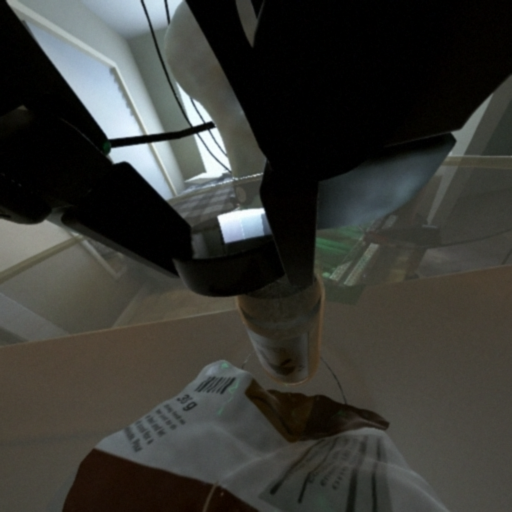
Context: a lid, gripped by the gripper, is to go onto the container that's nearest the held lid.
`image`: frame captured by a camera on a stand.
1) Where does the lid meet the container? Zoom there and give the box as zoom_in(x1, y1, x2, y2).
zoom_in(130, 160, 370, 400)
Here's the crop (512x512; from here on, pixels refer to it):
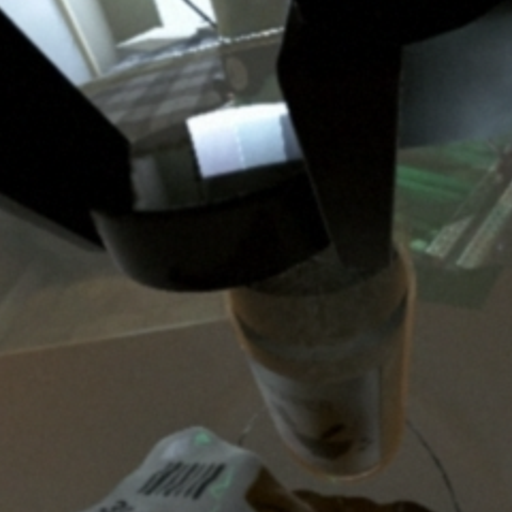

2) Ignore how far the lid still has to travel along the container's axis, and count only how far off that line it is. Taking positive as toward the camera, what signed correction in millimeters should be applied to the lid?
-1.0 mm

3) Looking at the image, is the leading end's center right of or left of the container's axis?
Left

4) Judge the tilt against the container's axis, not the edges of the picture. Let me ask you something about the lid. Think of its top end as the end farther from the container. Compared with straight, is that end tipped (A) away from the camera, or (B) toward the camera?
A

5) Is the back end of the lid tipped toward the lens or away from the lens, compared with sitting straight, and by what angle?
Away from the lens, 5°

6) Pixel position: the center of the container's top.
[313, 265]

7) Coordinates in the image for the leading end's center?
[234, 205]

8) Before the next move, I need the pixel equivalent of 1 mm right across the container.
4.4

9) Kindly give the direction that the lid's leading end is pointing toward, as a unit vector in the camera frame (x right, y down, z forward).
[0.18, 0.85, 0.50]

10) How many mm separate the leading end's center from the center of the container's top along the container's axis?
21.7 mm

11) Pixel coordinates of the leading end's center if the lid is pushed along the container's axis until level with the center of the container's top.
[259, 282]
